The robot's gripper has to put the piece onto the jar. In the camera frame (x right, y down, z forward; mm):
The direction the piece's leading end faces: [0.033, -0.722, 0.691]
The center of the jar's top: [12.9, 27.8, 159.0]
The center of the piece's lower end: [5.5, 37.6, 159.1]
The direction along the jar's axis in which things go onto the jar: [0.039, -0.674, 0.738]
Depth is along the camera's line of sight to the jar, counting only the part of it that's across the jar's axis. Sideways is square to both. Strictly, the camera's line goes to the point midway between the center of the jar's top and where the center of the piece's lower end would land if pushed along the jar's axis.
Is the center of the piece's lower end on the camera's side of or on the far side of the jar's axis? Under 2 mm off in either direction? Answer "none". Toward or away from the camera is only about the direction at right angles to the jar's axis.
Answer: Far side
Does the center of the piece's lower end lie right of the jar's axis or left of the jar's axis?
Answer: Left
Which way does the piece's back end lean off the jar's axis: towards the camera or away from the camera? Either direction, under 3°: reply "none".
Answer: Away
